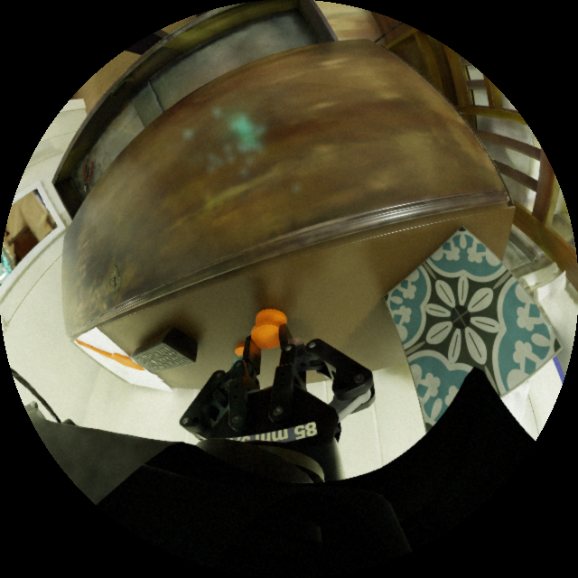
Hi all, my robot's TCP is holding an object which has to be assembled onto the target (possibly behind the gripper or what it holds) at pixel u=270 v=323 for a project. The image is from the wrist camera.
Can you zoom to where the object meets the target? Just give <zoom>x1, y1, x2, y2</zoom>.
<zoom>230, 280, 330, 380</zoom>
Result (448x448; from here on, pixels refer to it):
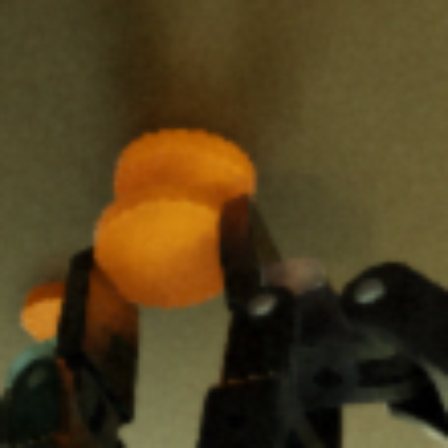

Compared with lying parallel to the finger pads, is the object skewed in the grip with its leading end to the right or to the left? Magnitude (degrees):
Hard to tell from this view: probably between 23° left and 9° right. I'd look again from closer, or from another side.

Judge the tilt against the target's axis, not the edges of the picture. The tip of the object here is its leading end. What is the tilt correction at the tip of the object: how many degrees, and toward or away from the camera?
14° toward the camera

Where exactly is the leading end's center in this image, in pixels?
(168, 238)

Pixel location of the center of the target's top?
(183, 196)

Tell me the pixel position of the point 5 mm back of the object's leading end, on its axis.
(169, 253)

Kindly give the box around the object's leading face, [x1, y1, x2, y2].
[95, 181, 241, 288]

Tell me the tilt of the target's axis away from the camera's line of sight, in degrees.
53°

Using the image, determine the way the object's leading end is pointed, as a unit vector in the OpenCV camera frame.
[-0.12, -0.49, 0.86]

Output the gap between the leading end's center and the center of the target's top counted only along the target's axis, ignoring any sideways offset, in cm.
1.2 cm

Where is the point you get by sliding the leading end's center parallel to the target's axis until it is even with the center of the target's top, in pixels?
(172, 193)

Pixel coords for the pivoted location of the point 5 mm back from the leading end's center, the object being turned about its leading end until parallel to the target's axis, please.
(166, 256)
